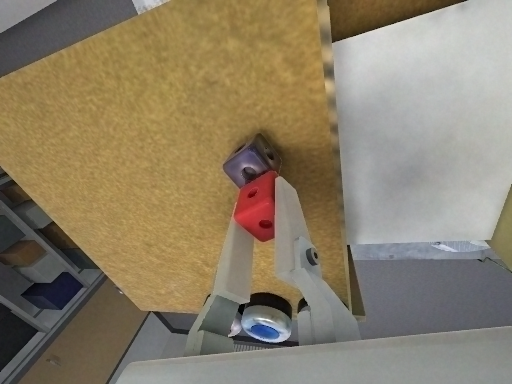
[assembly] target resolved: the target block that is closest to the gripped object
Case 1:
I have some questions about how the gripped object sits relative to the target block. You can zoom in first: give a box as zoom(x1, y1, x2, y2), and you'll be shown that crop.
zoom(210, 110, 360, 260)
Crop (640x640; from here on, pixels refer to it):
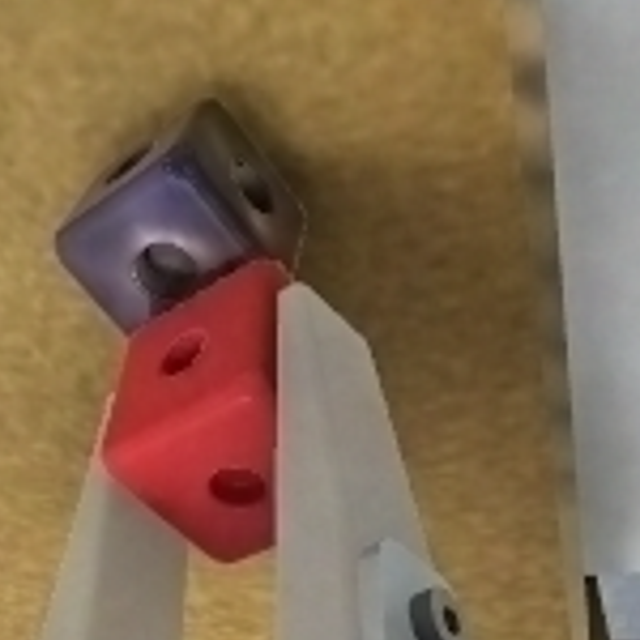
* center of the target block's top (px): (164, 273)
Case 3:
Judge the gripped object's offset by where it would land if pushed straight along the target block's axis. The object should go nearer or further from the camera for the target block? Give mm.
Nearer, 5.7 mm.
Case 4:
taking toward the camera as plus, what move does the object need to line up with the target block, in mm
+5.7 mm
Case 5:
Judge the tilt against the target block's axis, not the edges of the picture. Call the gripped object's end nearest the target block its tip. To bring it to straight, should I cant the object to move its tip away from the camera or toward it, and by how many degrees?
Tip away from the camera, 5°
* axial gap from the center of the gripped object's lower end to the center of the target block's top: 4.7 mm
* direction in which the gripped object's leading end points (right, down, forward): [0.11, -0.66, 0.75]
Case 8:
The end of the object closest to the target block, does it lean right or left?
It leans left.
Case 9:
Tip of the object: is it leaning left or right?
Left.
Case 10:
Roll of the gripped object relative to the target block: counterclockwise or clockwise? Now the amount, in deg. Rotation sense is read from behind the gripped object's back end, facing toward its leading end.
1° clockwise
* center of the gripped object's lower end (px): (251, 348)
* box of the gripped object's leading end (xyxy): [127, 246, 377, 434]
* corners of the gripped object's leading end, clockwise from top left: (127, 331), (269, 246), (377, 366), (237, 434)
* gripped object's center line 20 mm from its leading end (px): (243, 427)
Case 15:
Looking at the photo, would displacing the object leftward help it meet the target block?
Yes
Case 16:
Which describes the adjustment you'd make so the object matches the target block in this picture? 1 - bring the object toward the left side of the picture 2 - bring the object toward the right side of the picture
1
